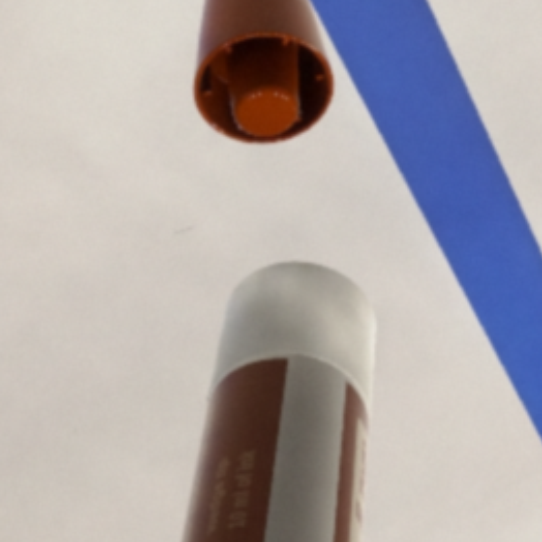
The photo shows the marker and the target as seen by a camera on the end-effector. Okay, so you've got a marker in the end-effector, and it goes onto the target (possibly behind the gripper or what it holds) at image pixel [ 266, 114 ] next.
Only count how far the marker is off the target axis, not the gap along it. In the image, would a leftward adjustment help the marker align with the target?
Yes
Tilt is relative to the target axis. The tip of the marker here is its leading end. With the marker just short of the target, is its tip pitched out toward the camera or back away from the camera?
Back away from the camera
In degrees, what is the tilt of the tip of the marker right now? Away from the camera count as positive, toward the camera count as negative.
+9°
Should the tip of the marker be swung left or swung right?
It should be swung left.
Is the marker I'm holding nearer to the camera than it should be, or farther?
It's farther than it should be.
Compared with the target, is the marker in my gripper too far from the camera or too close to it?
It's too far from the camera.
